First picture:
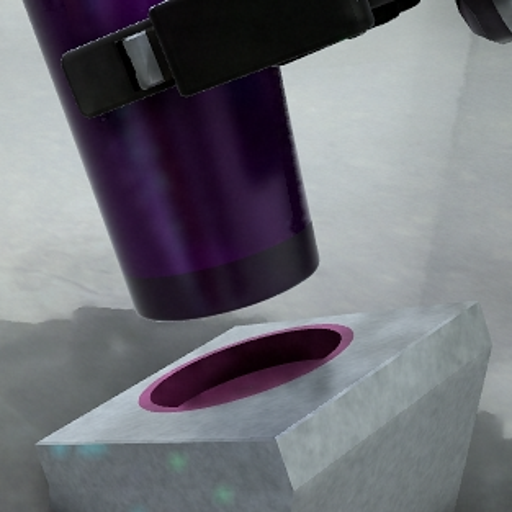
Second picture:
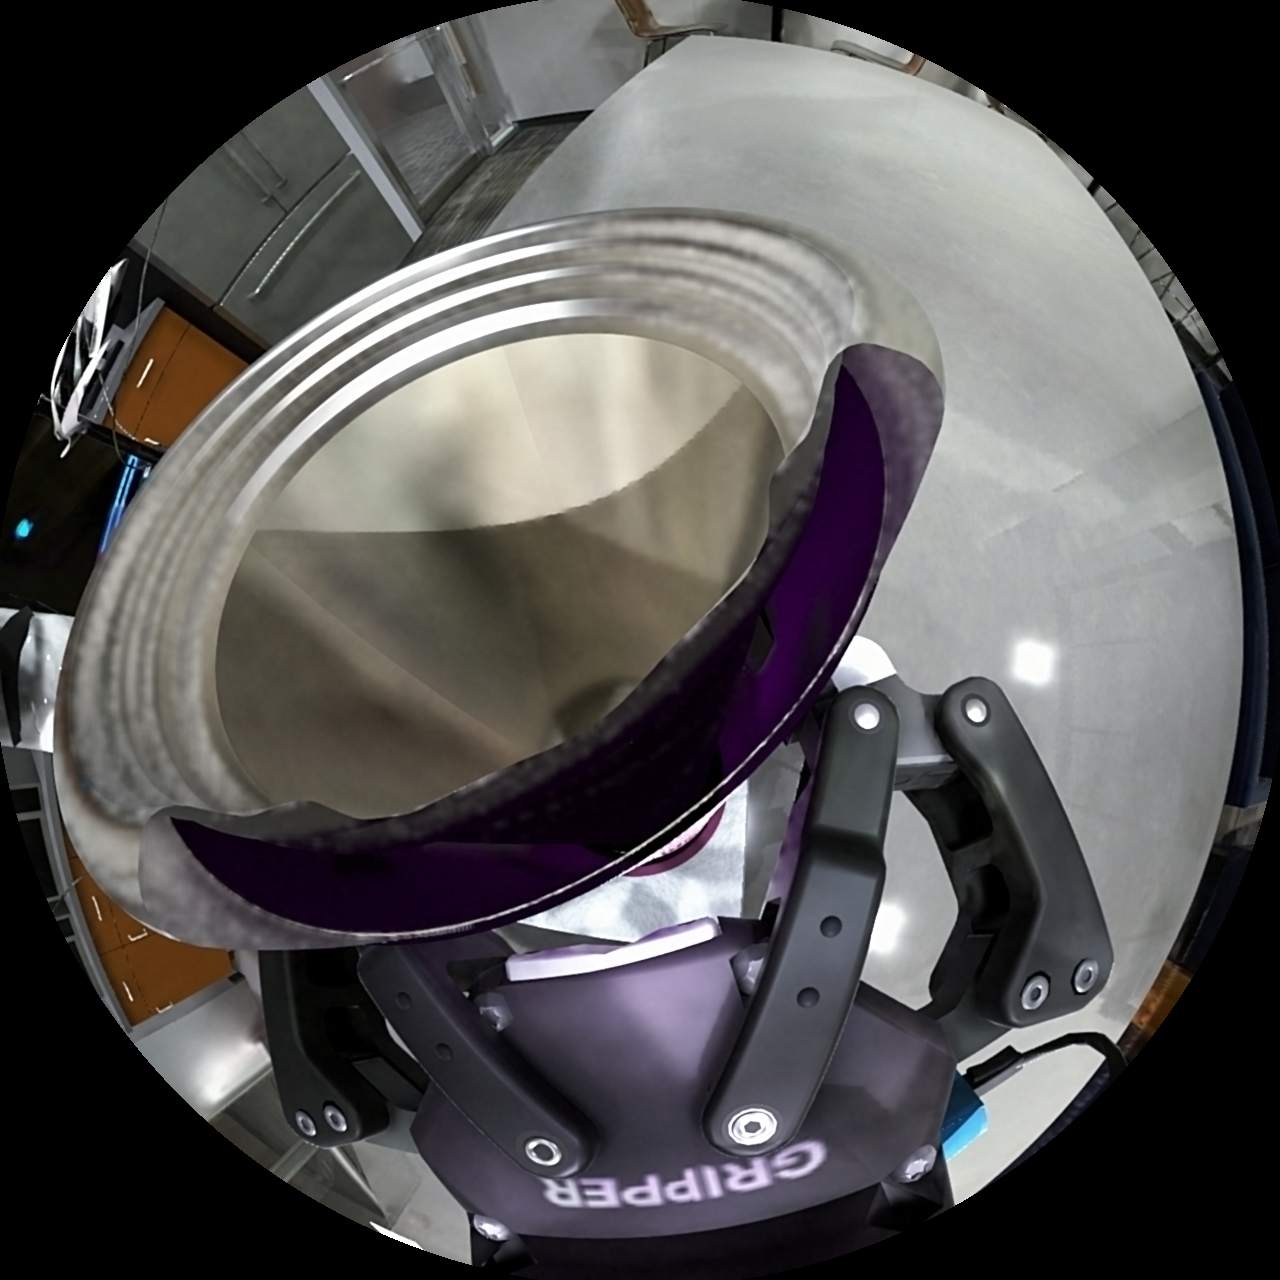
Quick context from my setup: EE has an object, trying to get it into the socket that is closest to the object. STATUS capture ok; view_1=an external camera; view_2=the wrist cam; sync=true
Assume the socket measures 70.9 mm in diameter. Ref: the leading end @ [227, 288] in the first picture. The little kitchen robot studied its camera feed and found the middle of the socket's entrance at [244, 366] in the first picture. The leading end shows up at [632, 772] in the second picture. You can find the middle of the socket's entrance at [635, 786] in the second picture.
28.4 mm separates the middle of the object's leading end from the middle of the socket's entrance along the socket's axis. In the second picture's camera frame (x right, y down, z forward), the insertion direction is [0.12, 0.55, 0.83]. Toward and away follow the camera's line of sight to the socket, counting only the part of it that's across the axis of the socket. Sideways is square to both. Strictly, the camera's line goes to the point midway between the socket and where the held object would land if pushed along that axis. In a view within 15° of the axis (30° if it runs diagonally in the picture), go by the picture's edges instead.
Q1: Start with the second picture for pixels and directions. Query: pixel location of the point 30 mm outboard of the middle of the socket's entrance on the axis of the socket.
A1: [624, 766]

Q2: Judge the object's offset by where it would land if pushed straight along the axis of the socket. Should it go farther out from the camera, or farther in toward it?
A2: Farther out from the camera, 3 mm.

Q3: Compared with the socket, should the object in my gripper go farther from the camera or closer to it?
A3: It should go farther from the camera.

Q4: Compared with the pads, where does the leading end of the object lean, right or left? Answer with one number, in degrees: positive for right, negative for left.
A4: 0

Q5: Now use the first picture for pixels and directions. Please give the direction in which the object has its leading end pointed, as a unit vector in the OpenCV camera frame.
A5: [0.28, 0.93, 0.23]

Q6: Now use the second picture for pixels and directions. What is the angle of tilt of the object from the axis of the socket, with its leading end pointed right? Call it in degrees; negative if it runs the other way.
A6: 3

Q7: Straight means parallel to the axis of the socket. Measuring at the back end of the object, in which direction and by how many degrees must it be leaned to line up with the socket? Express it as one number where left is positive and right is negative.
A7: -3°

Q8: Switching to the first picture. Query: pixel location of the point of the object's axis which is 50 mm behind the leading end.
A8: [189, 152]

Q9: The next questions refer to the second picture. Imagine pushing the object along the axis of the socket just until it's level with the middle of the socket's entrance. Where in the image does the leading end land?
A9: [641, 790]

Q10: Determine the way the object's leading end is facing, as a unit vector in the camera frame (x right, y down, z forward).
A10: [0.13, 0.48, 0.87]

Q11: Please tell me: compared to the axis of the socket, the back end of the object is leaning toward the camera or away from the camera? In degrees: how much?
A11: toward, 4°

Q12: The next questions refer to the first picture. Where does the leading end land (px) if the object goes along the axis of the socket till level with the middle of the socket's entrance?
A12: [253, 363]
